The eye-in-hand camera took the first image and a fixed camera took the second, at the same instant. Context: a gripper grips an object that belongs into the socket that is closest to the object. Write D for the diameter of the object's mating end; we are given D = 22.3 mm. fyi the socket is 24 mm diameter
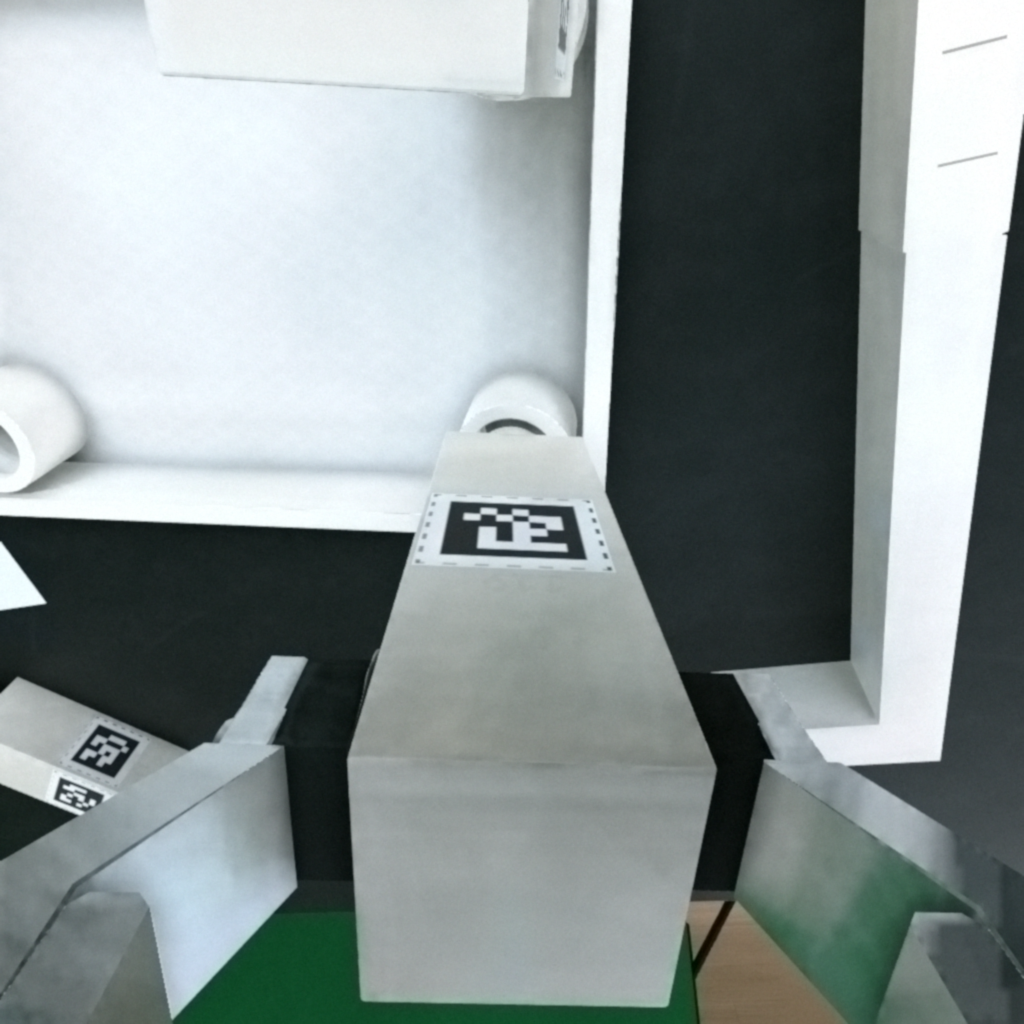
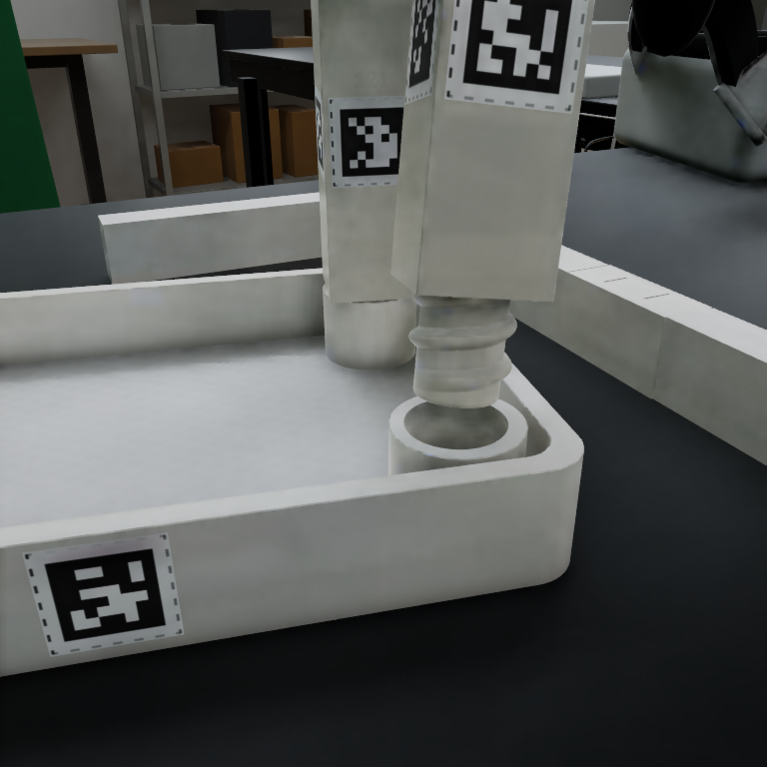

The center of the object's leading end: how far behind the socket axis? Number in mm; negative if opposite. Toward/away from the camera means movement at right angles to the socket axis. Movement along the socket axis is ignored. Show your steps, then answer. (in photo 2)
Photo 2: leading end at (455, 396), socket at (455, 422)
Photo 1: leading end at (510, 463), socket at (511, 459)
Let g be the gap along the axis, d the offset away from photo 2's camera, and s the offset to the right in photo 2
s ≈ -0.4 mm
In photo 2 it looks 5.9 mm out along the axis: 0.87 g + 0.49 d = 5.9
In photo 1 it looks 0.9 mm out along the axis: 0.47 g - 0.88 d + 0.08 s = 0.9
Solving: g = 5.7 mm, d = 2.0 mm
=> +2.0

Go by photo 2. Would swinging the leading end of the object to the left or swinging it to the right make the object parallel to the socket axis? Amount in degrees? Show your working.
Leading end at (455, 396)
50 mm back along its center line: (478, 177)
If it were straight, that would be at (463, 181)
The difference has a component of 15.1 px to the right
At about 4.74 px/mm, that's 15.1 / 4.74 = 3.2 mm
Its back end leans asin(3.2 / 50) = 4° that way, so its leading end points to the left
=> right, 4 deg

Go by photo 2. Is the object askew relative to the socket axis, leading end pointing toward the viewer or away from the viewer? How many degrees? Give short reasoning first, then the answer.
If it were straight, the object would be seen about 63° from end-on
It's seen about 74° from end-on
Its back end leans 74 - 63 = 11° away from the viewer, so its leading end points toward the viewer
=> toward, 11 deg
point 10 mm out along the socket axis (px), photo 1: (507, 477)
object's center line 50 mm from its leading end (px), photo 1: (512, 542)
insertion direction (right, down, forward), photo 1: [0.11, -0.52, 0.85]
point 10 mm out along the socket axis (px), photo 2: (457, 384)
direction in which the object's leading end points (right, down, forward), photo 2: [-0.08, 0.96, 0.27]
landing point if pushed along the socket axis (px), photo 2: (454, 417)
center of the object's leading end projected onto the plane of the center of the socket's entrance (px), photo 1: (512, 453)

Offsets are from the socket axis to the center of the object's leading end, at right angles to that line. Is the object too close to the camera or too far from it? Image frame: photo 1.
Too close
